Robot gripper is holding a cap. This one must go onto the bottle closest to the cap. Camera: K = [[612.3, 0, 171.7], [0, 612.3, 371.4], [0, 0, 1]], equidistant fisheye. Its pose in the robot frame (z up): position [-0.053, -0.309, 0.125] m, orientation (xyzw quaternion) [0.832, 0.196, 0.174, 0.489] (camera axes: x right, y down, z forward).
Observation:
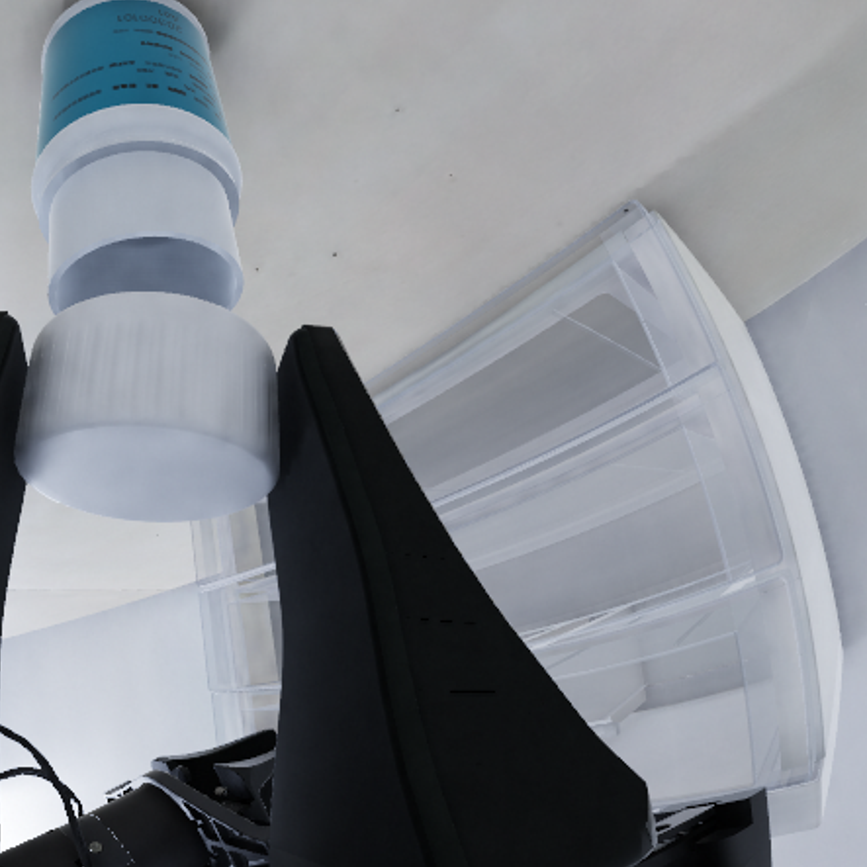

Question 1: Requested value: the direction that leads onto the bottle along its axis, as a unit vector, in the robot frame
[0.00, 0.00, -1.00]

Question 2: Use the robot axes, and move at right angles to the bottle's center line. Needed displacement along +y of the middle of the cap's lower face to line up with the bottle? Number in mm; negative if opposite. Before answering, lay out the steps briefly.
Move right ≈ 0.0 mm, along [0.86, 0.51, 0.00]
Move farther from the camera ≈ -0.4 mm, along [0.51, -0.86, 0.00]
y: 0.0 × 0.51 + -0.4 × -0.86 = 0.3 mm
=> +0.3

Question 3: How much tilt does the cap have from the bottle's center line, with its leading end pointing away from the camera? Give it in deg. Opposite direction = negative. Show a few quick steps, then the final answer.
Leading end at (153, 368)
10 mm back along its center line: (149, 429)
If it were straight, that would be at (159, 431)
The difference has a component of 2.4 px closer to the camera
At about 2.71 px/mm, that's 2.4 / 2.71 = 0.9 mm
Its back end leans asin(0.9 / 10) = 5° that way, so its leading end points farther from the camera
=> +5

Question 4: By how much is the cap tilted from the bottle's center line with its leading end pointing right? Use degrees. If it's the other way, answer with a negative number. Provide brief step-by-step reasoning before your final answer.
Leading end at (153, 368)
10 mm back along its center line: (149, 429)
If it were straight, that would be at (159, 431)
The difference has a component of 10.0 px left
At about 7.19 px/mm, that's 10.0 / 7.19 = 1.4 mm
Its back end leans asin(1.4 / 10) = 8° that way, so its leading end points right
=> +8

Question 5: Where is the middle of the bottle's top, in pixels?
(146, 295)

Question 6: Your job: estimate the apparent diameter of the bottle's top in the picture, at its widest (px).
197

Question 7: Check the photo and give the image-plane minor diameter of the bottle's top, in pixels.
112

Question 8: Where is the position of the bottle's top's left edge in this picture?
(48, 305)

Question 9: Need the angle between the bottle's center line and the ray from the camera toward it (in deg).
55

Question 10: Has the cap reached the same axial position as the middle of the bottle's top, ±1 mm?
no

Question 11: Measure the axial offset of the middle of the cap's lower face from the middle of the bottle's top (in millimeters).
12.8

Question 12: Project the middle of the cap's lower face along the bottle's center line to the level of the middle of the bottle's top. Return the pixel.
(146, 296)
